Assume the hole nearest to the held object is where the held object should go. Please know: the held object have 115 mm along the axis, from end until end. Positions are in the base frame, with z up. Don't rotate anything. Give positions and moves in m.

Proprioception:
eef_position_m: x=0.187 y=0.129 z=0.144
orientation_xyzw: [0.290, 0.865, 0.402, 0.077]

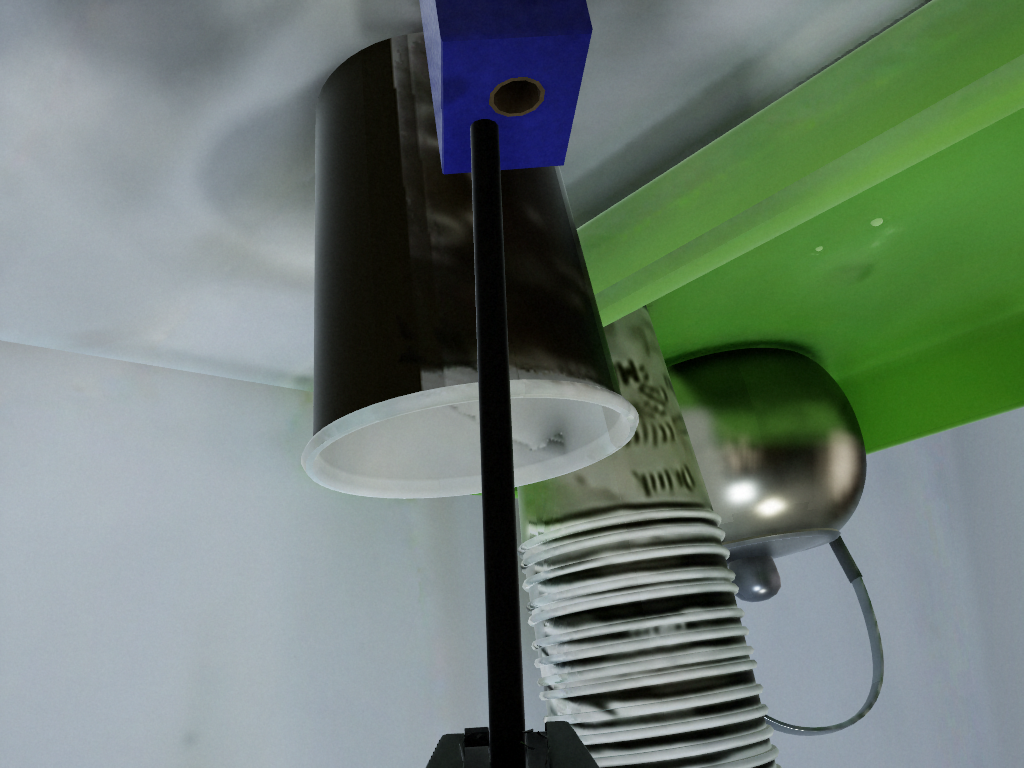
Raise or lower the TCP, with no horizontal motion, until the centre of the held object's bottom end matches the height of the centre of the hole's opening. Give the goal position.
x=0.187 y=0.129 z=0.133
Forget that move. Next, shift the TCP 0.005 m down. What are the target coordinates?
x=0.187 y=0.129 z=0.139
